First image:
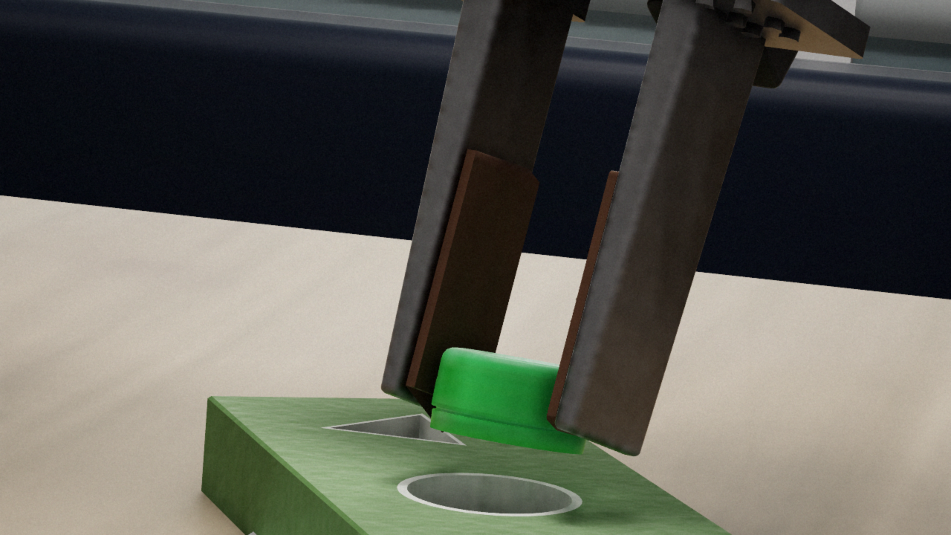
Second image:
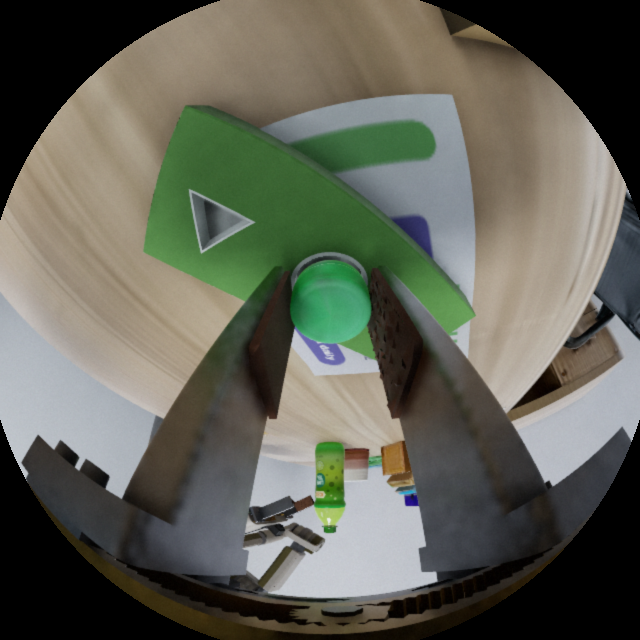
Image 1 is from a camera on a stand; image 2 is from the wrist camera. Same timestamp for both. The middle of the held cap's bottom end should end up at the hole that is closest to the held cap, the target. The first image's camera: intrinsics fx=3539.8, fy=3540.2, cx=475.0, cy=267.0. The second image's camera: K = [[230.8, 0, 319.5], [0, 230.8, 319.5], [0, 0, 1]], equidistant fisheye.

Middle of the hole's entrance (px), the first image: (489, 494)
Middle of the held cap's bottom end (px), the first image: (506, 440)
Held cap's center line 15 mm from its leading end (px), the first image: (520, 361)
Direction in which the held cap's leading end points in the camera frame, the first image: [-0.17, 0.98, 0.00]
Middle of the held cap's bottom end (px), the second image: (330, 292)
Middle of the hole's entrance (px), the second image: (329, 284)
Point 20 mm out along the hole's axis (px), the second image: (330, 318)
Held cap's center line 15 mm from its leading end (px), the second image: (330, 315)
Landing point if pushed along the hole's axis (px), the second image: (329, 278)
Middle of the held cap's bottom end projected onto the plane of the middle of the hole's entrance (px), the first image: (502, 491)
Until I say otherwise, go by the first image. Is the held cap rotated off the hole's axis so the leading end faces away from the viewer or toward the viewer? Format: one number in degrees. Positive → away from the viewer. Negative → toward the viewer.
-9.1
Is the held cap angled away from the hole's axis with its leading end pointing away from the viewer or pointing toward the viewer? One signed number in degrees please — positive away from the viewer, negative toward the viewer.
-9.1
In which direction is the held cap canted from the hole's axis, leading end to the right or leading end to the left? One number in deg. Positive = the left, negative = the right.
5.4
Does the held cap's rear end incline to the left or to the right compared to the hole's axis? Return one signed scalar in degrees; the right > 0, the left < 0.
5.4
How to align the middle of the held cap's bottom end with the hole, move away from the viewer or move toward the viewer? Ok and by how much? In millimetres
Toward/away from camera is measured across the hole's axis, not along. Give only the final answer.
Toward, 3.2 mm
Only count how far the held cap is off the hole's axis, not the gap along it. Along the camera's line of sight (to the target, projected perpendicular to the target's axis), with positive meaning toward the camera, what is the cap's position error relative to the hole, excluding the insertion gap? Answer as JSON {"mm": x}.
{"mm": -3.2}
